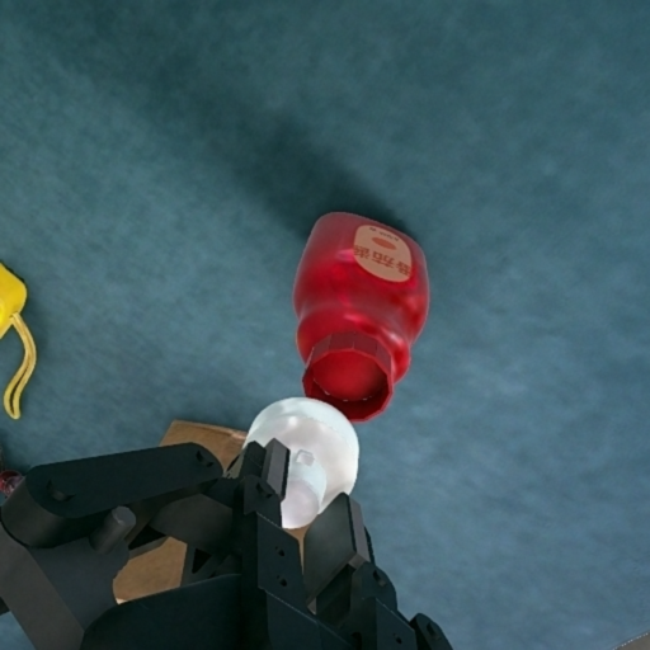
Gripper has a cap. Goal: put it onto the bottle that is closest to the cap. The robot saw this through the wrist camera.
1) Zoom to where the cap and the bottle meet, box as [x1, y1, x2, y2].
[160, 270, 480, 590]
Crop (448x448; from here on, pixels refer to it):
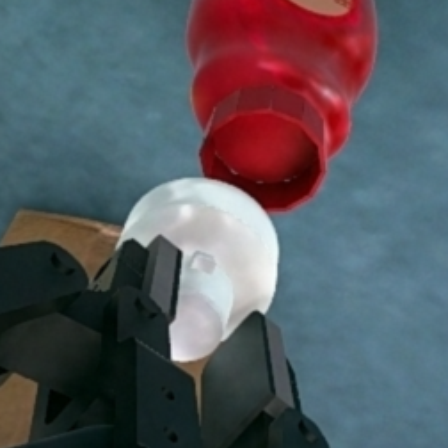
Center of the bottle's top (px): [262, 163]
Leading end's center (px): [200, 245]
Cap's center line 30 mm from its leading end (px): [183, 316]
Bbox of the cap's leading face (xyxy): [124, 177, 278, 309]
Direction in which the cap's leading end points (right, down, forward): [0.10, -0.36, 0.93]
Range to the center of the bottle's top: 23.3 cm
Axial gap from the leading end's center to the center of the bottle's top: 21.3 mm
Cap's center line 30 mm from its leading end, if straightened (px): [182, 328]
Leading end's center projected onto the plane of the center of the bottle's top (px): [211, 198]
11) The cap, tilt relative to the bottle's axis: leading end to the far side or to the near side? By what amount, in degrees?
Far side, 7 degrees
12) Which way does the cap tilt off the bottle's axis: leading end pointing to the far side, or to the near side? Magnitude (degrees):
Far side, 7 degrees
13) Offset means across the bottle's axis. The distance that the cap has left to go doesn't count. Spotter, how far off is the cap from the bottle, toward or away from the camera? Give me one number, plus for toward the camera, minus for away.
-15.3 mm
